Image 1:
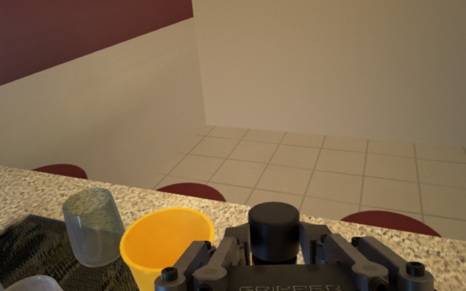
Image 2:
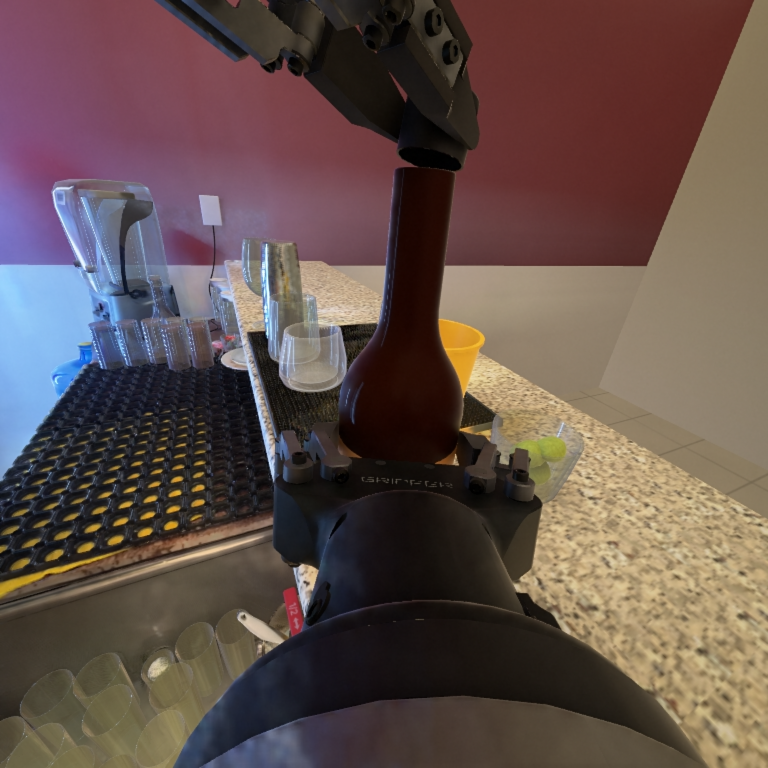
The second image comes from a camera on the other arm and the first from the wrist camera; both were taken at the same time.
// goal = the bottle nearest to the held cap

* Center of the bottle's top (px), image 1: (274, 254)
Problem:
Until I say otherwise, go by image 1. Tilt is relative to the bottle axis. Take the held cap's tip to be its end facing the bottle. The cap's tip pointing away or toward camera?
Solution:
toward
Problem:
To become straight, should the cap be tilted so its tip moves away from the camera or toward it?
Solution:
It should be tilted so its tip moves away from the camera.
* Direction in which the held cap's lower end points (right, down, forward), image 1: [0.05, 0.96, 0.27]
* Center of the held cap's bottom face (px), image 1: (274, 247)
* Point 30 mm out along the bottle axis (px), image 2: (433, 85)
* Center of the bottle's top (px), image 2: (425, 170)
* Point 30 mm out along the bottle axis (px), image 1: (273, 215)
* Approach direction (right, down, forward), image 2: [-0.07, 0.89, 0.46]
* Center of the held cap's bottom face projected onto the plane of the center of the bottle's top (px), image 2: (428, 171)
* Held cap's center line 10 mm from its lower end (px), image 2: (435, 134)
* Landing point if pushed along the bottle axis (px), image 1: (274, 252)
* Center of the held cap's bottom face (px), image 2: (429, 160)
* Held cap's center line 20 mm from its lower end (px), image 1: (273, 217)
